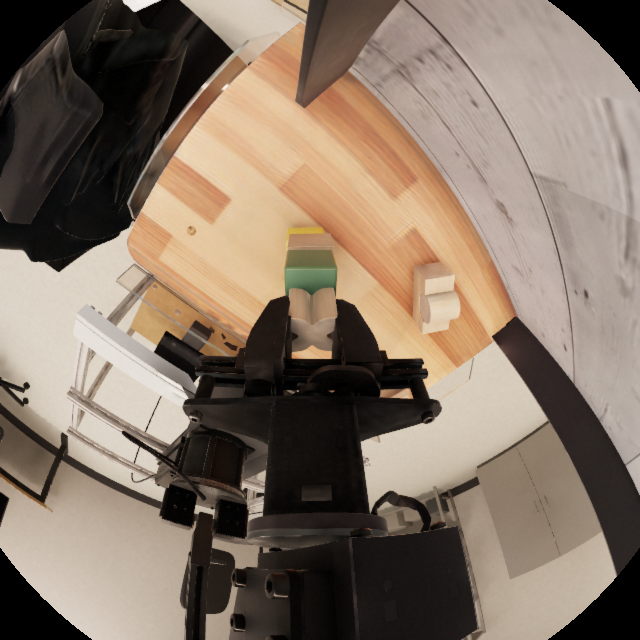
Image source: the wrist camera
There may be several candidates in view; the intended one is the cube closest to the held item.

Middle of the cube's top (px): (310, 291)
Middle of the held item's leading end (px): (311, 304)
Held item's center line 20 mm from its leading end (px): (312, 329)
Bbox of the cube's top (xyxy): [283, 267, 337, 313]
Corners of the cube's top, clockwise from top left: (283, 267), (337, 267), (335, 312), (286, 313)
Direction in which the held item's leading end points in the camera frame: [-0.04, -0.68, 0.73]
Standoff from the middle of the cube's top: 2.5 mm
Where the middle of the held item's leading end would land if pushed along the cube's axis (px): (311, 302)
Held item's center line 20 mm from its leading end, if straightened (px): (312, 325)
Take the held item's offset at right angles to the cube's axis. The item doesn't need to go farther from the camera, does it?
No, it doesn't.
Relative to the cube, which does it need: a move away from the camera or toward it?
toward
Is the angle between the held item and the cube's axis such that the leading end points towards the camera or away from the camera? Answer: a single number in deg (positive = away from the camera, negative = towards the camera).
-8
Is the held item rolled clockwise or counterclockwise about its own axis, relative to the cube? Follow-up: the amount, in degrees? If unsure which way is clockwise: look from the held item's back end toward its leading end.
Counterclockwise, 1 degree
